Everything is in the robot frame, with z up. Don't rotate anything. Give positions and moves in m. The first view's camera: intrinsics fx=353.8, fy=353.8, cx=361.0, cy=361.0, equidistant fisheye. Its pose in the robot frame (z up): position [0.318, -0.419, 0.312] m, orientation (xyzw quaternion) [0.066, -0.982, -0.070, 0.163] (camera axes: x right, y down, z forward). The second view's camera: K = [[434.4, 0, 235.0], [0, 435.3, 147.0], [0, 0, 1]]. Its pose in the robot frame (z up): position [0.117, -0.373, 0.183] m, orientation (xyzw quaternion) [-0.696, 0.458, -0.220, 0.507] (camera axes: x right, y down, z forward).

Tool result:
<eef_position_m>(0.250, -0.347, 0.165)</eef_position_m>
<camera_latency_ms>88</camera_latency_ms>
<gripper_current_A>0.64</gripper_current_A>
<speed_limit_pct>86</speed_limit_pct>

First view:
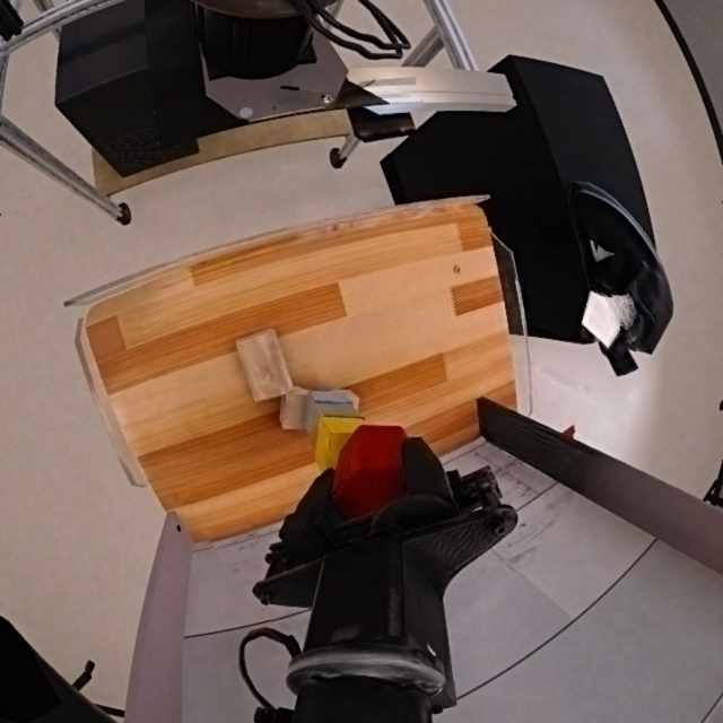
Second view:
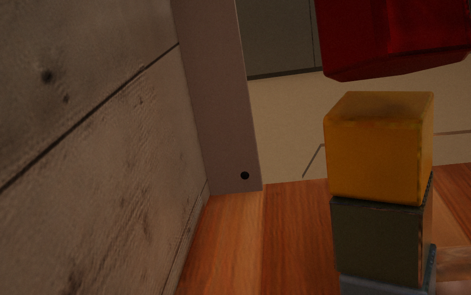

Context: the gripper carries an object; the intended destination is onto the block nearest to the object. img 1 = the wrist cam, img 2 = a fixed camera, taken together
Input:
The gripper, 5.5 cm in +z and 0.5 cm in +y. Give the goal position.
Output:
(0.250, -0.342, 0.220)
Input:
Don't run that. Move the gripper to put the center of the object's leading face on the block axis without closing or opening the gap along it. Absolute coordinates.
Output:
(0.261, -0.340, 0.165)
